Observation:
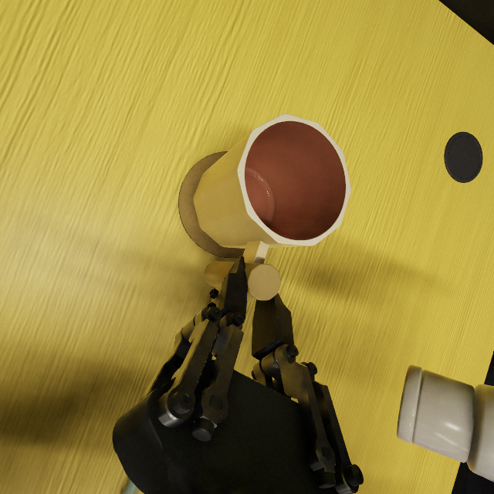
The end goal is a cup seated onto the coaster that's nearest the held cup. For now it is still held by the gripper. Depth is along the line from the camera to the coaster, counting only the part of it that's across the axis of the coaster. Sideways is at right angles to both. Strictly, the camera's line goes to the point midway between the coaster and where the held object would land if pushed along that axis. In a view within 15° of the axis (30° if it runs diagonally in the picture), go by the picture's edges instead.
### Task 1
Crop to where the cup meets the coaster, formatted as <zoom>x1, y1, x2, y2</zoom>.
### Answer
<zoom>120, 100, 320, 300</zoom>
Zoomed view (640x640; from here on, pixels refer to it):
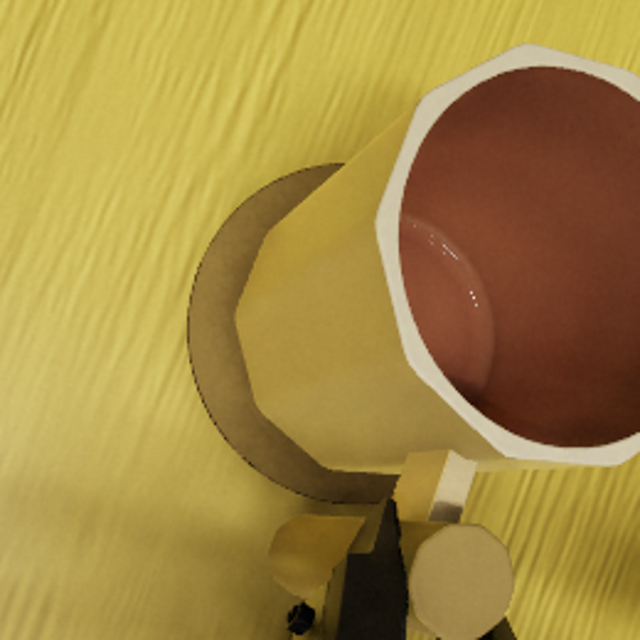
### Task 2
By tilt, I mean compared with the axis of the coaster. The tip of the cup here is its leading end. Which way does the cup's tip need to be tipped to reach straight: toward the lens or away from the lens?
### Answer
Away from the lens, by 8°.
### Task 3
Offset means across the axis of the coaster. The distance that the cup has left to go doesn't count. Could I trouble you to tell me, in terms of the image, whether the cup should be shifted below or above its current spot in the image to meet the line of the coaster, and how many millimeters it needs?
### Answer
Above, 1.3 mm
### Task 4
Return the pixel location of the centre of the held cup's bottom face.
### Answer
[374, 334]
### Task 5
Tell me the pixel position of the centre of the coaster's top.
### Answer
[360, 335]
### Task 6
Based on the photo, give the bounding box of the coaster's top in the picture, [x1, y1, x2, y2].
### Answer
[188, 164, 517, 505]
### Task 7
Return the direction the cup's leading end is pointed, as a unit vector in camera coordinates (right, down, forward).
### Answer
[-0.40, 0.02, 0.91]
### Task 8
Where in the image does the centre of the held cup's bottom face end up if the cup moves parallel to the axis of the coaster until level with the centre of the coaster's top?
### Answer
[367, 337]
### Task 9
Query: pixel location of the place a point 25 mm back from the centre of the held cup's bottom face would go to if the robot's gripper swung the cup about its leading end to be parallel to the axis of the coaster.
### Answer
[398, 326]
